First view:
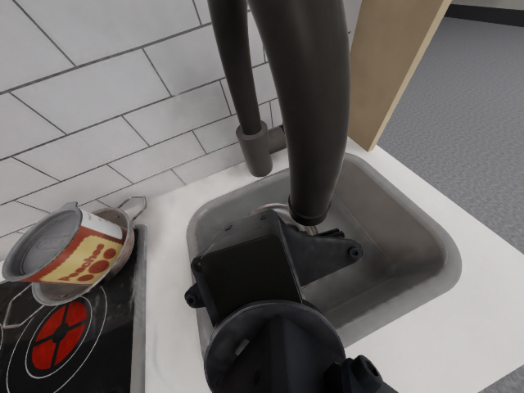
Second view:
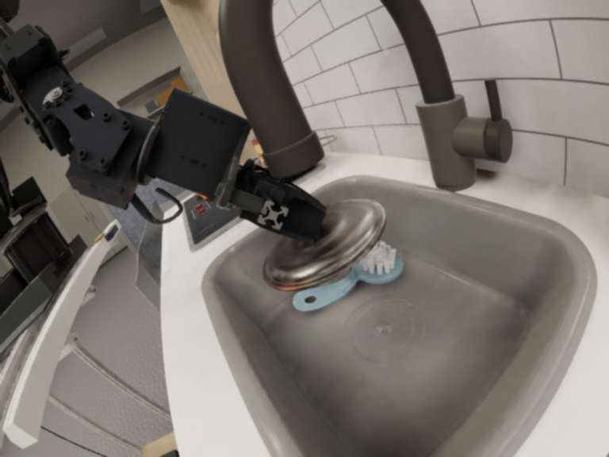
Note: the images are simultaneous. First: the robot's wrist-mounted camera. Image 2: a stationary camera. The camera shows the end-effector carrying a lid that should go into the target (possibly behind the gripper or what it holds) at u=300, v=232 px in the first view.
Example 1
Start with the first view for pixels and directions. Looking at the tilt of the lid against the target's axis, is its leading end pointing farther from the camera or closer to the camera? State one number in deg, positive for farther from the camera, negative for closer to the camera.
6
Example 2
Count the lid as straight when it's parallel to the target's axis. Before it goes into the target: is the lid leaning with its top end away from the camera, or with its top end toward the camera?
toward
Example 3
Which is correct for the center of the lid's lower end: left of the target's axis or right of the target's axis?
left
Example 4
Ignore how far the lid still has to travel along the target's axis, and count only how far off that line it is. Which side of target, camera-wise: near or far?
Near.
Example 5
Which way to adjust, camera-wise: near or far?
Far.
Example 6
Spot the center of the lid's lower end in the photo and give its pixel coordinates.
x=273, y=244
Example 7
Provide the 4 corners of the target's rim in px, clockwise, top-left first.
x=191, y=214, x=342, y=149, x=466, y=260, x=221, y=392
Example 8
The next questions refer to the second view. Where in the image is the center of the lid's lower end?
x=321, y=240
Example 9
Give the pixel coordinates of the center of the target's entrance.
x=355, y=263
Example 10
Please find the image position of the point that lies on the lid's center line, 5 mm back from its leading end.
x=318, y=234
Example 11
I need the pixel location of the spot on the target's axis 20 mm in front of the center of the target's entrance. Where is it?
x=345, y=236
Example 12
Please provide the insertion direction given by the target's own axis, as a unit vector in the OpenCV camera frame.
[0.39, 0.79, 0.47]
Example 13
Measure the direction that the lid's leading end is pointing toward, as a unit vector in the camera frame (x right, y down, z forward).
[0.49, 0.78, 0.38]
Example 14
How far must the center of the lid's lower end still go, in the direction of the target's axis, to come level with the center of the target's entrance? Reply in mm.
6.2 mm
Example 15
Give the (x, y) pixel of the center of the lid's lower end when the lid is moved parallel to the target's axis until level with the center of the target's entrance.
x=324, y=247
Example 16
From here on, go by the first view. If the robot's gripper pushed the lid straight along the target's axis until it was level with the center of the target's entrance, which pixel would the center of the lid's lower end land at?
x=274, y=246
